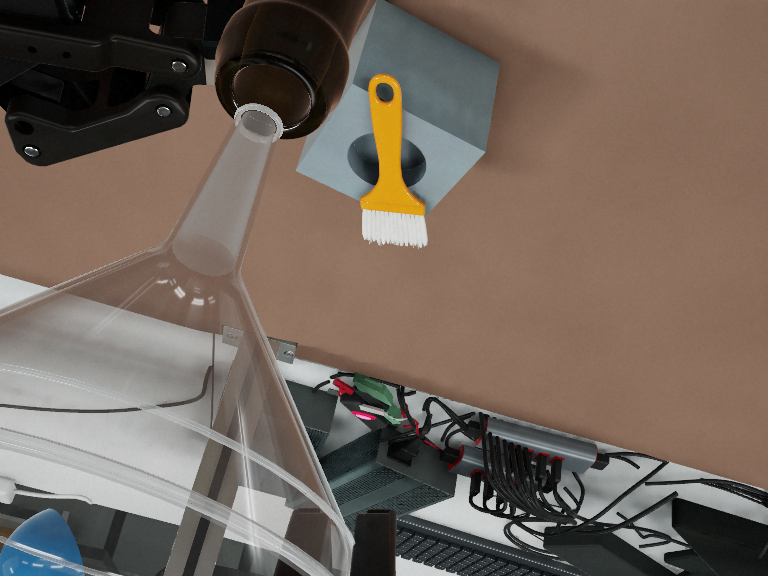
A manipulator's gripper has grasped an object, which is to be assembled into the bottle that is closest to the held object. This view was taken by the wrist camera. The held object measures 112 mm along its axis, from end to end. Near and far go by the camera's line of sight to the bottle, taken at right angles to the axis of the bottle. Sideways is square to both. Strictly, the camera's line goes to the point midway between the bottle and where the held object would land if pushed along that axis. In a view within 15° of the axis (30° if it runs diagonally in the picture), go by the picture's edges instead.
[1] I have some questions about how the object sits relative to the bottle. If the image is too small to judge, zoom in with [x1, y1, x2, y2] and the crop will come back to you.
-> [140, 20, 370, 250]
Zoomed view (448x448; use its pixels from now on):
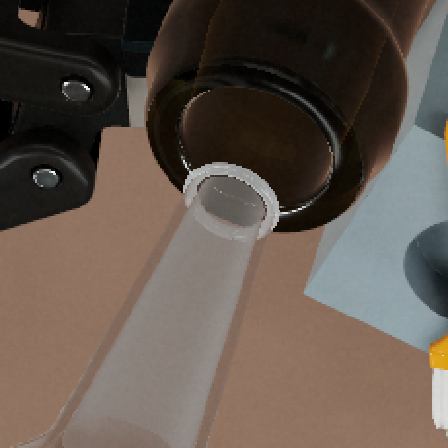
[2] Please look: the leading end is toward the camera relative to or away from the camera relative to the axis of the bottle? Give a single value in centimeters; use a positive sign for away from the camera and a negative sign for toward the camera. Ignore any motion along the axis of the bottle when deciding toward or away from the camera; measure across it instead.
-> 0.31
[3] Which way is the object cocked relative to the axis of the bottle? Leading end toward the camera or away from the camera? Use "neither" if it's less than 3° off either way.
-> neither
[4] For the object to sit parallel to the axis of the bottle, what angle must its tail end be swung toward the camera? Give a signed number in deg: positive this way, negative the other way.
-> -1
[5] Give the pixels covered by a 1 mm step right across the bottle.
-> 8.1
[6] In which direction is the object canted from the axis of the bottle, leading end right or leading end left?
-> right
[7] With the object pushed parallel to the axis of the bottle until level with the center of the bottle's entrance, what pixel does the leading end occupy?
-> (244, 167)
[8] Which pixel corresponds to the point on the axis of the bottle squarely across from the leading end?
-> (242, 183)
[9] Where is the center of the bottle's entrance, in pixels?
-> (254, 152)
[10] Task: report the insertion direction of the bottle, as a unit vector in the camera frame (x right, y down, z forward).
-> [0.18, -0.80, 0.57]
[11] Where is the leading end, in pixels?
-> (233, 197)
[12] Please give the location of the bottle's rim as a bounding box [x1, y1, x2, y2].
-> [176, 89, 331, 211]
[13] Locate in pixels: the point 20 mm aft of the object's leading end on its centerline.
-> (184, 311)
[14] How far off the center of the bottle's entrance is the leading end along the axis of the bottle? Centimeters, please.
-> 0.55 cm
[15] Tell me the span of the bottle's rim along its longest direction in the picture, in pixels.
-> 163 px
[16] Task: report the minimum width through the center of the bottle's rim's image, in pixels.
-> 112 px
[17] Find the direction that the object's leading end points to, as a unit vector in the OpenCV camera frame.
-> [0.20, -0.79, 0.58]
